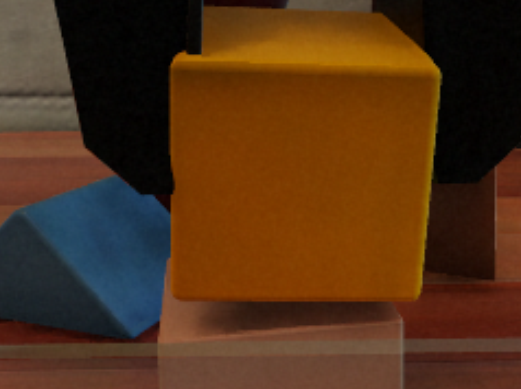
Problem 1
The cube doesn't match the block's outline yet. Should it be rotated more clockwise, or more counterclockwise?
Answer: It should be rotated more counterclockwise.
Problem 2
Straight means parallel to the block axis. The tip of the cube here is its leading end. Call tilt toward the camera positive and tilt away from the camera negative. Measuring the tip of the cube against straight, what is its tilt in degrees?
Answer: -10.6°
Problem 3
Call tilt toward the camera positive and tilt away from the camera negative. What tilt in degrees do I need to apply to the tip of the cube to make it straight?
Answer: +10.6°
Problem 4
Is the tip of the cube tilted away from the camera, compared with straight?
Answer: Yes
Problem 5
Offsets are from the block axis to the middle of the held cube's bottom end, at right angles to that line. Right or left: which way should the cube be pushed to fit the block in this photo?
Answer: It should be pushed to the left.
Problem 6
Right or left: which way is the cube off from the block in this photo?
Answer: It's off to the right.
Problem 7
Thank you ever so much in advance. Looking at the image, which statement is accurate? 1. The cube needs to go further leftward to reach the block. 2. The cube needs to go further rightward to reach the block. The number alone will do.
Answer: 1
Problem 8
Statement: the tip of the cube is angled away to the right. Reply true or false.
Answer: false
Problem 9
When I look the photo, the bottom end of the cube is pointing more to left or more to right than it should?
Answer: left
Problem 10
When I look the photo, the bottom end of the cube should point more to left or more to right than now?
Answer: right
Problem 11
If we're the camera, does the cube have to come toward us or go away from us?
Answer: away from us
